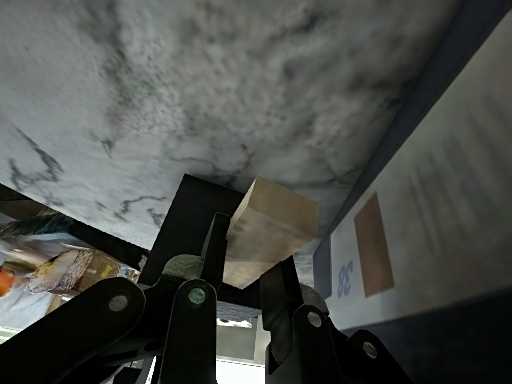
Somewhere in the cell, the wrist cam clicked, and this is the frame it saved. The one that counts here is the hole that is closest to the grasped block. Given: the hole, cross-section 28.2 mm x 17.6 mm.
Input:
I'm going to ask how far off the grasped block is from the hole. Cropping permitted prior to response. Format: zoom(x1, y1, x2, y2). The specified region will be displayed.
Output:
zoom(180, 190, 310, 320)
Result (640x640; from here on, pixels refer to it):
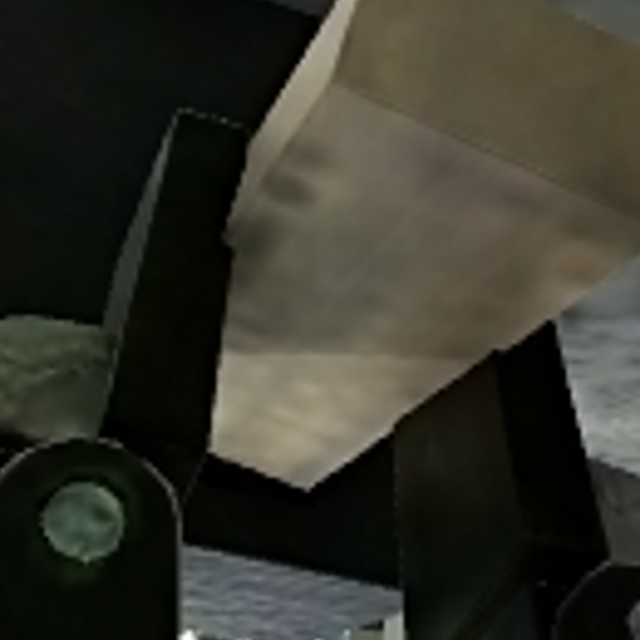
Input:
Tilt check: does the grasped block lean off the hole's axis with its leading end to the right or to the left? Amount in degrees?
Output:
0°
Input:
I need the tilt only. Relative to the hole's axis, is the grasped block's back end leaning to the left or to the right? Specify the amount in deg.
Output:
0°
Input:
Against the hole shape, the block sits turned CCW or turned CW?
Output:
CW
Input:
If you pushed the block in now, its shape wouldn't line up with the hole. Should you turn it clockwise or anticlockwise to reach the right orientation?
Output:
Turn it anticlockwise.
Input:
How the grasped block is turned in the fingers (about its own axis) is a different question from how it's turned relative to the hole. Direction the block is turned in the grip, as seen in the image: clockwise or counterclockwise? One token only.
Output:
clockwise
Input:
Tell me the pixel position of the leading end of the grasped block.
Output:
[229, 393]
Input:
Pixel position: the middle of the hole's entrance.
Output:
[218, 409]
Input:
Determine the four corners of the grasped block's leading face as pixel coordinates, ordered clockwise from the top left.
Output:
[154, 299], [340, 375], [308, 492], [107, 414]
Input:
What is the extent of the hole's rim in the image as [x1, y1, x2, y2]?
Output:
[86, 312, 334, 509]
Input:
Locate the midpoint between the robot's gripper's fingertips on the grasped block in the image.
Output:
[322, 231]
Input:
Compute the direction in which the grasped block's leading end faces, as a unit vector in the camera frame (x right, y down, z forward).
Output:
[-0.37, 0.56, 0.74]
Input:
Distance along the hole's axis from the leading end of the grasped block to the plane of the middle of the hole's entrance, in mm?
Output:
5.0 mm
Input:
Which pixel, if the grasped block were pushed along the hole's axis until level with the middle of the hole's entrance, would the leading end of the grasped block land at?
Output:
[218, 405]
